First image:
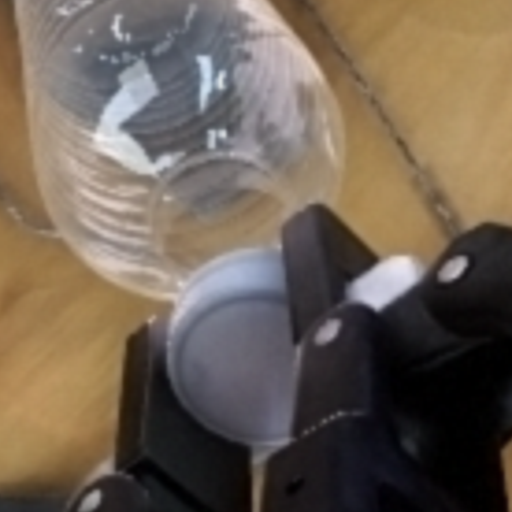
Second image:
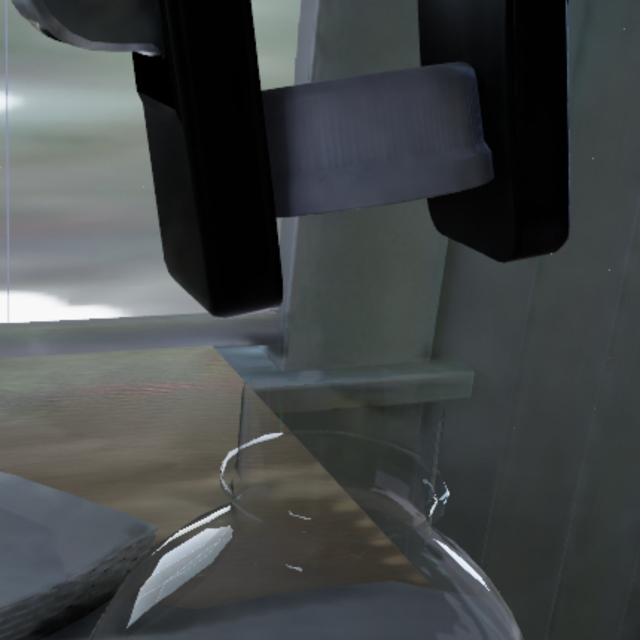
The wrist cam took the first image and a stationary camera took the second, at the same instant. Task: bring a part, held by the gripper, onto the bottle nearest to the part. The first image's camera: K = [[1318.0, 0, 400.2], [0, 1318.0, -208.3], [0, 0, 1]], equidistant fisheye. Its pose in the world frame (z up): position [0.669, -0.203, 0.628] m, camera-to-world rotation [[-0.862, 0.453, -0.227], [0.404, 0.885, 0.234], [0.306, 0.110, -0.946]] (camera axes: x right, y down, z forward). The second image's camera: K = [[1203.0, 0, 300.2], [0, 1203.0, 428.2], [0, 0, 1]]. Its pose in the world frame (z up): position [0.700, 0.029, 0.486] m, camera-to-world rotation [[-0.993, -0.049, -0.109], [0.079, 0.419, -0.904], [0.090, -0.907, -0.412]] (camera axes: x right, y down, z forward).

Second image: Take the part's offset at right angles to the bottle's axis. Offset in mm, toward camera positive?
2.0 mm
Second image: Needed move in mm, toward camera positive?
-2.0 mm
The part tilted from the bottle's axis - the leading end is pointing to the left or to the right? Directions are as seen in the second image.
right
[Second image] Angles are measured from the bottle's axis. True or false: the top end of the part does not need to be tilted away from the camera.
True
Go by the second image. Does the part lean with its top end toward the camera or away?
away
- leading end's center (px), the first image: [265, 332]
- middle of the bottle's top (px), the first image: [223, 227]
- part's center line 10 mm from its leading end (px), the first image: [261, 362]
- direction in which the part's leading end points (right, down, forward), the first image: [-0.04, -0.05, 1.00]
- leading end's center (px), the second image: [360, 196]
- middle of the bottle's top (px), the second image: [335, 473]
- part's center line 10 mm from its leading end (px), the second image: [347, 100]
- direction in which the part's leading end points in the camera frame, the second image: [0.14, 0.95, 0.26]
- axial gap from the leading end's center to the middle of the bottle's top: 33.9 mm
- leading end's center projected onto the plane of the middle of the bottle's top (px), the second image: [328, 479]
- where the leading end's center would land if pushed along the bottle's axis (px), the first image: [223, 238]
